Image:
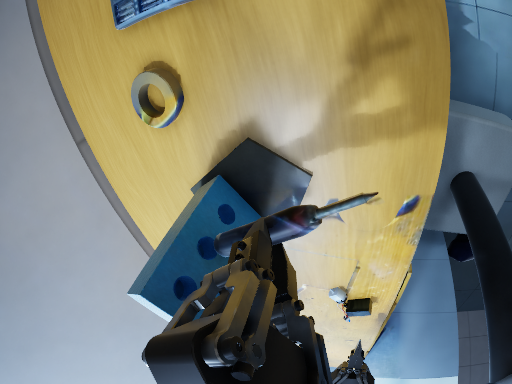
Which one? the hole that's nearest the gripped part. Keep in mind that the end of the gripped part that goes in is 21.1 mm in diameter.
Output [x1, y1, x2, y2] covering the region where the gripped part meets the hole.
[160, 180, 280, 300]
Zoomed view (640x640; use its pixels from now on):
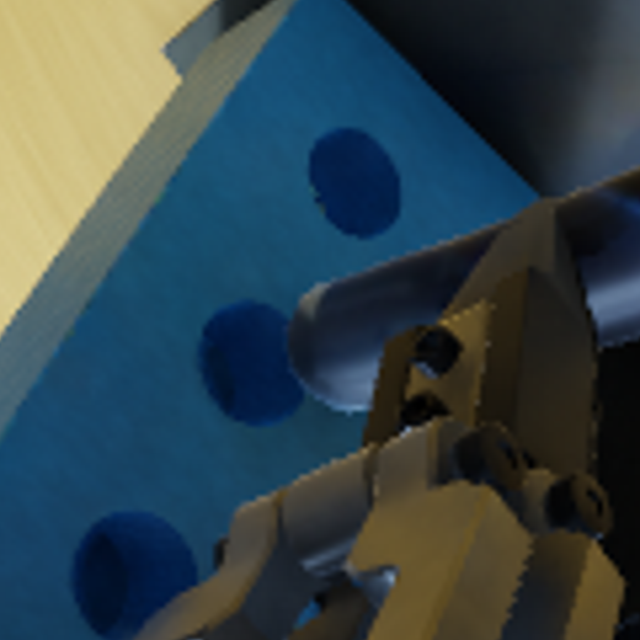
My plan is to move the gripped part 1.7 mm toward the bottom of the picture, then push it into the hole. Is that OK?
No. That move goes the wrong way. Tilt the gripped part's back end 6° toward the viewer, pivoting on its leading end. Shift the gripped part 1.7 mm toward the top of the picture. Then push it straight in.
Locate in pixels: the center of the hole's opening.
(255,363)
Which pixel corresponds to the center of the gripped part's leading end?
(323,352)
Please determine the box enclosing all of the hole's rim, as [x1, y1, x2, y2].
[199, 300, 308, 426]
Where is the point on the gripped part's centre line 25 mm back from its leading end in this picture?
(435,319)
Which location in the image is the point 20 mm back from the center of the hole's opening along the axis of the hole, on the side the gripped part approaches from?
(322,341)
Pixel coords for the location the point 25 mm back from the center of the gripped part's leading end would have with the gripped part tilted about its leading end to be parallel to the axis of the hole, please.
(423,321)
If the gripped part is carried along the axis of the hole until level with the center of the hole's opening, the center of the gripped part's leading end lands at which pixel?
(257,372)
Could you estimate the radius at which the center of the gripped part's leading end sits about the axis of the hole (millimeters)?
1.7
